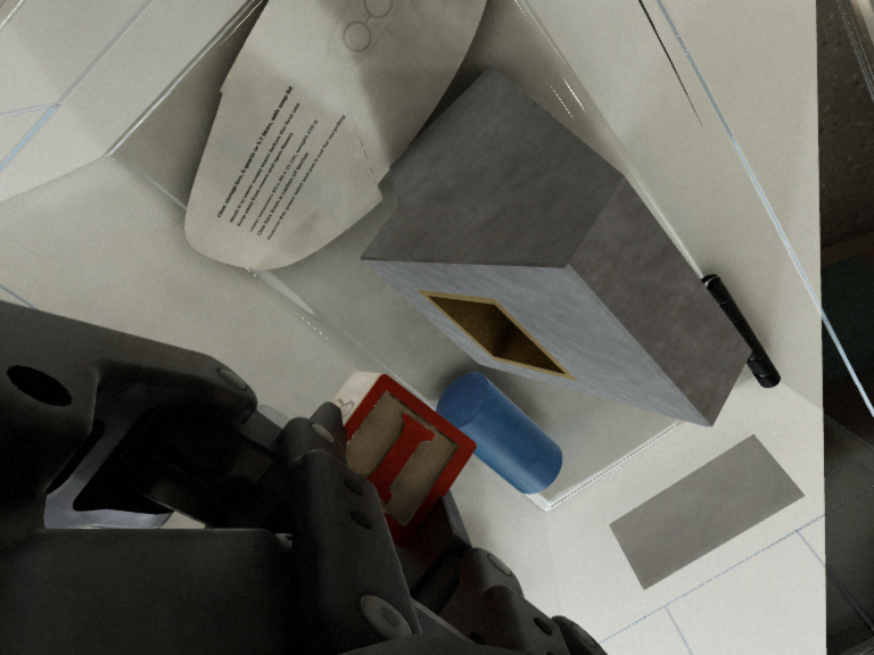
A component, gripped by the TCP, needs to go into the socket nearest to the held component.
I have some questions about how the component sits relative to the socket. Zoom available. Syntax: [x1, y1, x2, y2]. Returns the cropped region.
[320, 220, 700, 600]
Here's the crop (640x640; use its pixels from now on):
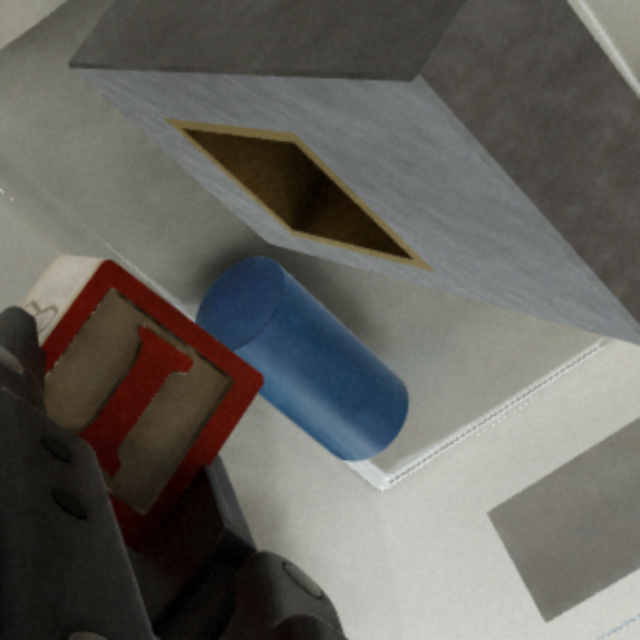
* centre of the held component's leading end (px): [156, 310]
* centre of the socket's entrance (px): [293, 191]
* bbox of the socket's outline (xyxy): [180, 128, 414, 260]
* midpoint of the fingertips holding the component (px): [76, 432]
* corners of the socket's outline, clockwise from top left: [180, 128], [294, 142], [414, 260], [293, 230]
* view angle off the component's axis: 83°
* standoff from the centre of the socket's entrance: 29.7 mm
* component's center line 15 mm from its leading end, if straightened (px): [100, 394]
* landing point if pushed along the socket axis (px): [260, 154]

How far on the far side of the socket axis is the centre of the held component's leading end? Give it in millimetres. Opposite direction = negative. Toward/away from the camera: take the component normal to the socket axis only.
-7.6

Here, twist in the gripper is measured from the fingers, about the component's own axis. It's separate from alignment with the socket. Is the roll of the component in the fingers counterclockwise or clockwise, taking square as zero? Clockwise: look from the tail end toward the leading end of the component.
clockwise

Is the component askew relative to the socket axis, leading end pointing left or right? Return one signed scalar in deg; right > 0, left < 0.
1

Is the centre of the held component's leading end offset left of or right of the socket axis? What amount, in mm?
7.8 mm left

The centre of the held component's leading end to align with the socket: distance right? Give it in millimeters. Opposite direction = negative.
7.8

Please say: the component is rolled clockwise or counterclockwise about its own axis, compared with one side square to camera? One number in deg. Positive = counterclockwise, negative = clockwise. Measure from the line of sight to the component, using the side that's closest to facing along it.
-17

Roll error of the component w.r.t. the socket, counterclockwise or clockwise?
counterclockwise
